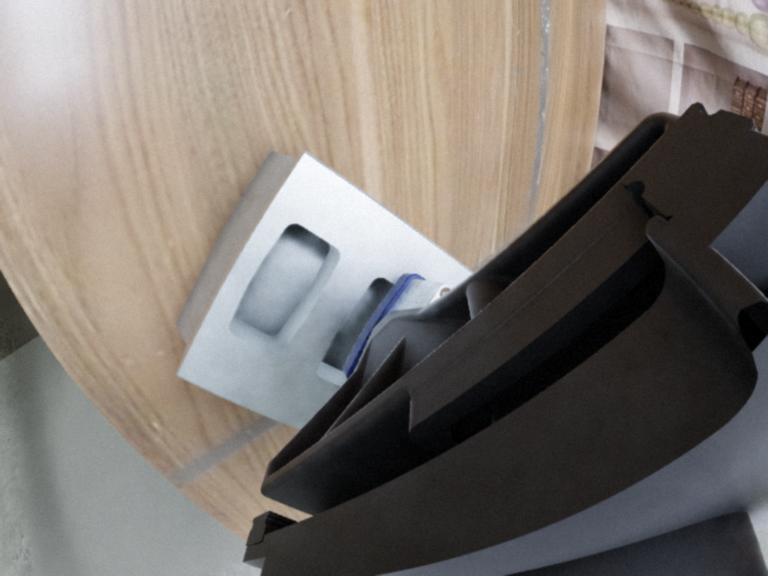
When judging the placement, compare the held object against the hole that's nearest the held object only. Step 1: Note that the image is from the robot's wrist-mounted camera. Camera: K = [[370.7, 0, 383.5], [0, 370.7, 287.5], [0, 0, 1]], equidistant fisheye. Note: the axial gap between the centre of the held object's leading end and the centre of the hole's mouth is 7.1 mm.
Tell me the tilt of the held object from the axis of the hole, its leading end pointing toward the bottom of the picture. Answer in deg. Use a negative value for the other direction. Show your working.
Leading end at (393, 334)
10 mm back along its center line: (401, 339)
If it were straight, that would be at (402, 343)
The difference has a component of 4.1 px toward the top of the picture
At about 2.23 px/mm, that's 4.1 / 2.23 = 1.8 mm
Its back end leans asin(1.8 / 10) = 10° that way, so its leading end points toward the bottom of the picture
Answer: 10
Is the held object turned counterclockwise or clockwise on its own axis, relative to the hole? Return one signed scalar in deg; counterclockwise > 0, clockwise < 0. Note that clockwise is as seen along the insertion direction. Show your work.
Across its leading end, its midline runs from (362, 384) to (424, 285)
Matched to the hole, that would run from (364, 385) to (423, 283)
So it's rolled about 2° clockwise
Answer: -2
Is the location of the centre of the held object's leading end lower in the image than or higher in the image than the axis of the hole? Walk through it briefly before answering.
Leading end at (393, 334), hole at (368, 337)
Gap along the axis ≈ 7.1 mm
Pushed straight in, it lands at (388, 329)
Its miss has a component of 6.2 px toward the top of the picture
Scale that way ≈ 2.06 px/mm
Offset = 6.2 / 2.06 = 3.0 mm
Answer: Higher
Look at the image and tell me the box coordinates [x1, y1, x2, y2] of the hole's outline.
[311, 272, 423, 395]
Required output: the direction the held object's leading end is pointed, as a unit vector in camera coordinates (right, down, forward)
[-0.28, -0.08, 0.96]
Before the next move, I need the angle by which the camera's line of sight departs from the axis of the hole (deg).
29
